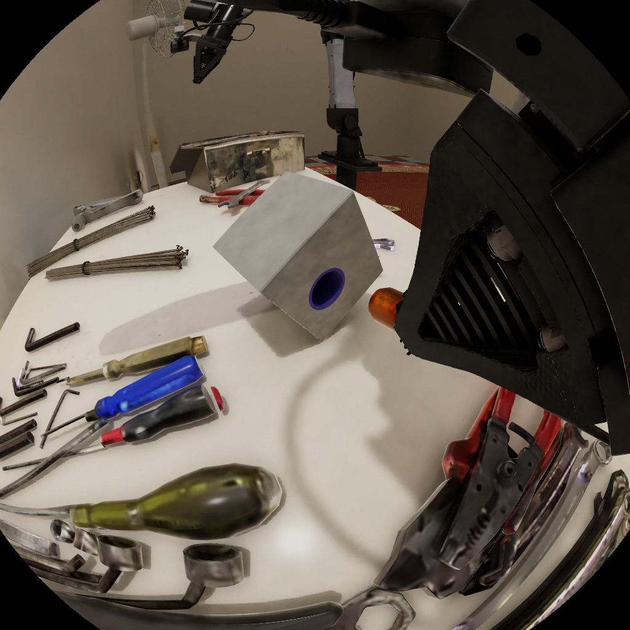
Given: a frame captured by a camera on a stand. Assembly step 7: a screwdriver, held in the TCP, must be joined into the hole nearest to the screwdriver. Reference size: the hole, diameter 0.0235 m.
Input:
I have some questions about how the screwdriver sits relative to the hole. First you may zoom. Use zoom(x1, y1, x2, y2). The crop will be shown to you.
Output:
zoom(270, 180, 420, 330)
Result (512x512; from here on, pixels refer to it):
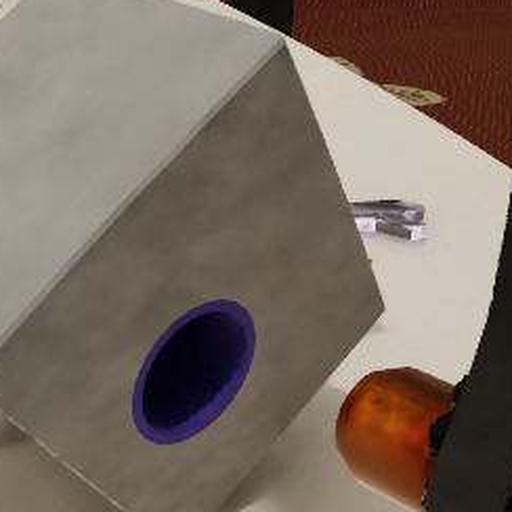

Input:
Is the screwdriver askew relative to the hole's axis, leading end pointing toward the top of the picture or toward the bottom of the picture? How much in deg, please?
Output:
7° down

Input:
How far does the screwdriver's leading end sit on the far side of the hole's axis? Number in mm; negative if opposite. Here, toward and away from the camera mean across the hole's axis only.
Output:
-6.5

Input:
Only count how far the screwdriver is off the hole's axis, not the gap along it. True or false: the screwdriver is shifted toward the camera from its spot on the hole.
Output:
True

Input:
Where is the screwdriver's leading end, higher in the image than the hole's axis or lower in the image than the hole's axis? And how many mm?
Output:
9.5 mm higher

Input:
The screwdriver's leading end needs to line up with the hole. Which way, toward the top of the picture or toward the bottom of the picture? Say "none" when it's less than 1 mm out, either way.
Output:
down

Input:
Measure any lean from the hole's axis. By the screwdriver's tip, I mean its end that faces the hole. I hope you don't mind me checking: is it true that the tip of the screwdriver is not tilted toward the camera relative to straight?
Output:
Yes

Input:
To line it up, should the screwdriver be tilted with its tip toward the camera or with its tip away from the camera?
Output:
Tilt it 12° with its tip toward the camera.

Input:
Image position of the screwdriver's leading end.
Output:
[370, 418]

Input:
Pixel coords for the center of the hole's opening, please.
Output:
[196, 374]

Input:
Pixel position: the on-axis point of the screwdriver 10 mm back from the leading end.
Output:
[426, 444]

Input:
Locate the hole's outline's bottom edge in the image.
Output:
[156, 433]

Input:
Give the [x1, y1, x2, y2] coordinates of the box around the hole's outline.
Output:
[141, 310, 247, 434]

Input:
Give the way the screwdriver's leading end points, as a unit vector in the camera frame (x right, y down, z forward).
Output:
[-0.58, -0.37, 0.72]

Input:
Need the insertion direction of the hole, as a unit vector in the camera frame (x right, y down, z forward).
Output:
[-0.64, -0.54, 0.55]

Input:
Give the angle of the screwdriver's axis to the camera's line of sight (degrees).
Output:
55

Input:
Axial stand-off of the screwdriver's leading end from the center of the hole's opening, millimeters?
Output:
32.7 mm

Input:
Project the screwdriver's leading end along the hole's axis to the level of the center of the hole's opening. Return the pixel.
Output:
[210, 311]

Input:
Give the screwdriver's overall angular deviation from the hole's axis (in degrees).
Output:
14
